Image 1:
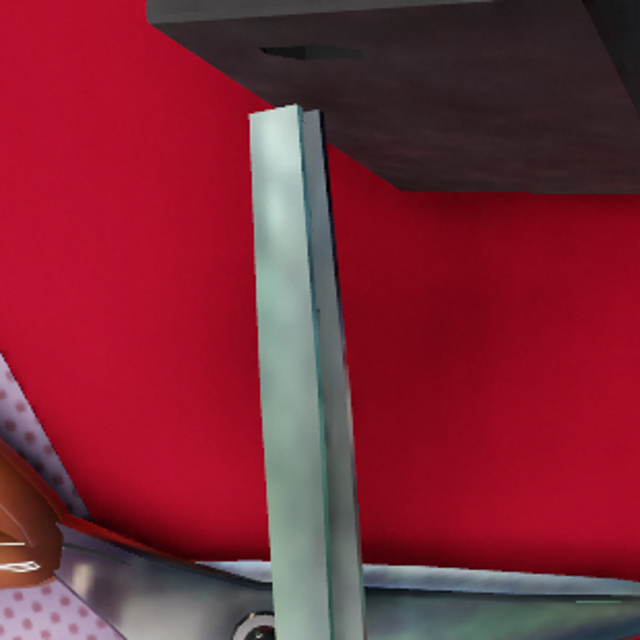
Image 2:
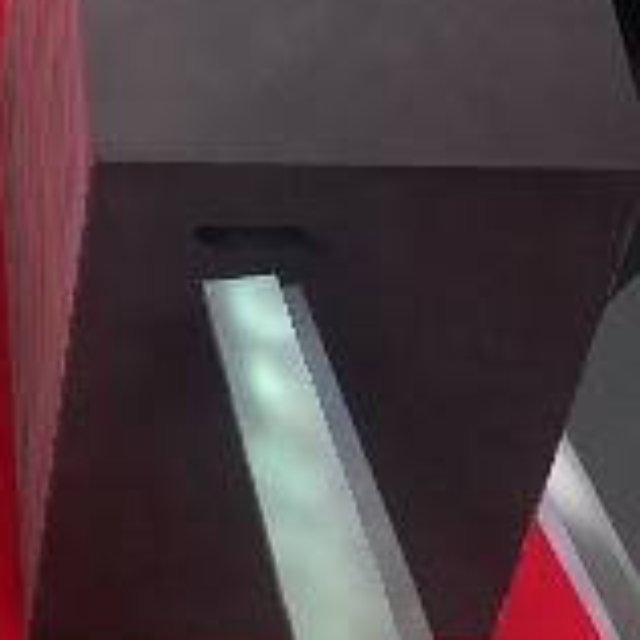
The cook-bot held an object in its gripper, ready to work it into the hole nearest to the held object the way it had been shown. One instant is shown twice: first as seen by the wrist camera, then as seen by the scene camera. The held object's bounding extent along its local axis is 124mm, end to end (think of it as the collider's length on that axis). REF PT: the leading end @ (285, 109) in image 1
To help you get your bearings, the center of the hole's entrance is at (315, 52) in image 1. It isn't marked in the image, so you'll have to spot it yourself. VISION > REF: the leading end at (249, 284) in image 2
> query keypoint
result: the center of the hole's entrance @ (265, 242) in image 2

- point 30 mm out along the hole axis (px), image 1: (285, 394)
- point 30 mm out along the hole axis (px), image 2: (316, 603)
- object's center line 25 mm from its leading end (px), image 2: (349, 598)
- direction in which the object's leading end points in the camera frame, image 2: [-0.28, -0.75, 0.60]
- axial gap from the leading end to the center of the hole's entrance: 5.0 mm
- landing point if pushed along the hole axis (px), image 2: (242, 229)
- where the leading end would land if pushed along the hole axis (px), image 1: (290, 48)
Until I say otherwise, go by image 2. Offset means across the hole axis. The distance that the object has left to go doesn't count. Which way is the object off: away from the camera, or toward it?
toward
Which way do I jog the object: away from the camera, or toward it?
away
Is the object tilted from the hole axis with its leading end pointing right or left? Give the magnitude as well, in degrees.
left, 8.2°
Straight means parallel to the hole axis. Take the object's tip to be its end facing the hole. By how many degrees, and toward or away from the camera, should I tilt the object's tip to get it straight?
5.1 degrees, away from the camera.
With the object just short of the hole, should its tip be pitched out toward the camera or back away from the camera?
Back away from the camera
